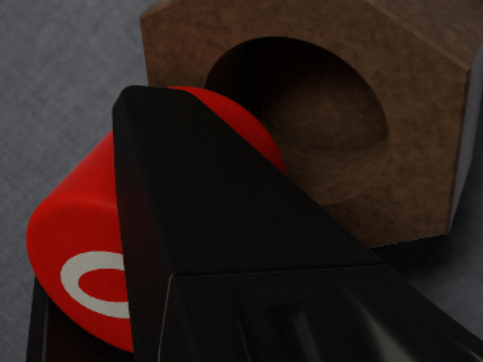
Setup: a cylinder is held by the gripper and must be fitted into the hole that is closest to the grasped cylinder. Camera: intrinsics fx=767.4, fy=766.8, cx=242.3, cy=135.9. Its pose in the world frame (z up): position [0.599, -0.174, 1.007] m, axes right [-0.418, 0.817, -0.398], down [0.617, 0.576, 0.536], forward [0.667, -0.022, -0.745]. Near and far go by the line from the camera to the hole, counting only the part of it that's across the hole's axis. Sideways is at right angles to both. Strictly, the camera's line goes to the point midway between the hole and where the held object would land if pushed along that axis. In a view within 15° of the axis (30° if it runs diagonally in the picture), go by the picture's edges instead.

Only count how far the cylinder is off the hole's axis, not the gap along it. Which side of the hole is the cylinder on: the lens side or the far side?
the far side
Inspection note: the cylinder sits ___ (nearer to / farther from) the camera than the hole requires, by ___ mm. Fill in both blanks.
Farther from, 13.9 mm
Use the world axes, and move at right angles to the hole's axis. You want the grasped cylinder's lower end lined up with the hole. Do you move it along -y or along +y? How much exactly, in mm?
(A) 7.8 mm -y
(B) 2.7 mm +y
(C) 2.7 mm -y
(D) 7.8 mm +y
D
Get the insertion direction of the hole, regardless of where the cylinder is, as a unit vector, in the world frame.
[0.00, 0.00, -1.00]
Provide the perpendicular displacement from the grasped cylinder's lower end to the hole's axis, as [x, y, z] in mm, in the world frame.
[-13.7, 7.8, 0.0]
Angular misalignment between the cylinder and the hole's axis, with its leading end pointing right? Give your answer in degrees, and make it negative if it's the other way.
-0.5
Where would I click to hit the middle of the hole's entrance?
(291, 126)
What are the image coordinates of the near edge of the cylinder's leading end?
(245, 103)
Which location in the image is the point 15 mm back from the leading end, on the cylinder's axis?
(163, 218)
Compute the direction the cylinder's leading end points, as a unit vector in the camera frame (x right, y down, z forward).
[0.39, -0.54, 0.75]
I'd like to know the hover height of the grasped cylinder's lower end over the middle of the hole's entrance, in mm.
2.5
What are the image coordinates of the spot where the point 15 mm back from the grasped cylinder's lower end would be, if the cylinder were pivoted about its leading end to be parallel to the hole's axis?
(162, 217)
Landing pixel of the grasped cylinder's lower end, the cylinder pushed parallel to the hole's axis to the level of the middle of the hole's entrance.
(213, 151)
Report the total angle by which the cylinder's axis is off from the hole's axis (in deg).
0.5
